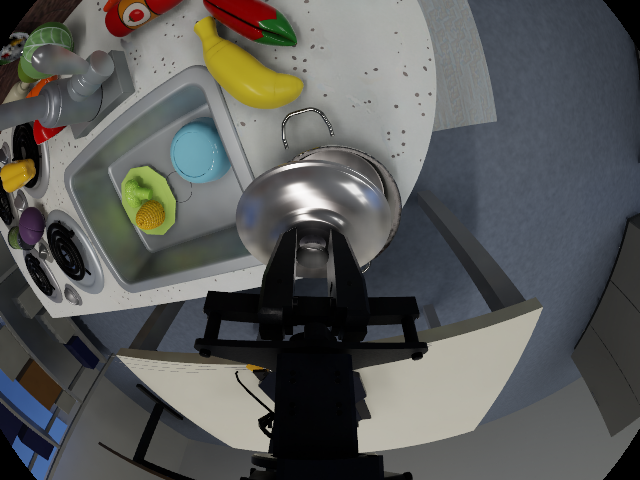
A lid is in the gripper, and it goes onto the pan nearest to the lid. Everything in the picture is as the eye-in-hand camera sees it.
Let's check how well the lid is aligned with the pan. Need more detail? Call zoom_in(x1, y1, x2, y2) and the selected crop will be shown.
zoom_in(140, 40, 470, 370)
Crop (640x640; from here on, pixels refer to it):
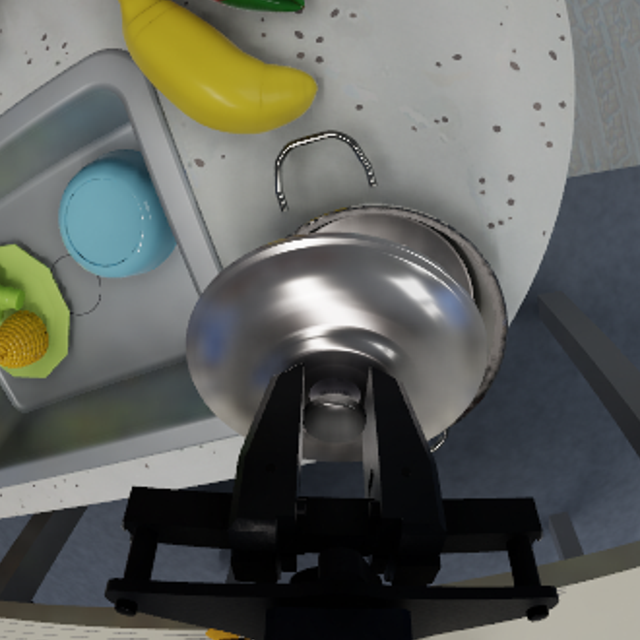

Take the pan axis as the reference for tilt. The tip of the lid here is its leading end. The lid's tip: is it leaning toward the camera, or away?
toward

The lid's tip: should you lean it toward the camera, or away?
away

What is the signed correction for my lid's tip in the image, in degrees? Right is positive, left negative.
4°

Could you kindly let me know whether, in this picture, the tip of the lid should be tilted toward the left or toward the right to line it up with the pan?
The tip should be tilted toward the right.

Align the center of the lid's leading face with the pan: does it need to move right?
yes

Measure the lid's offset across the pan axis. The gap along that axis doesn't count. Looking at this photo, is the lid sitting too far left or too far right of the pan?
It's sitting too far left.

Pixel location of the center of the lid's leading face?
(336, 367)

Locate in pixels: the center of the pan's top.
(375, 340)

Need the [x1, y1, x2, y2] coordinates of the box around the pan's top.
[242, 206, 507, 448]

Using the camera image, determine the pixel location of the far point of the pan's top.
(363, 449)

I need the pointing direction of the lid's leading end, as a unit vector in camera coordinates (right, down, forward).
[0.00, -0.71, 0.71]

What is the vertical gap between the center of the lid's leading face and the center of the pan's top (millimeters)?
23

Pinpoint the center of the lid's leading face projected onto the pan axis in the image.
(375, 368)

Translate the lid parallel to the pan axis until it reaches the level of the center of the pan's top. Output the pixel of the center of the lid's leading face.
(340, 338)
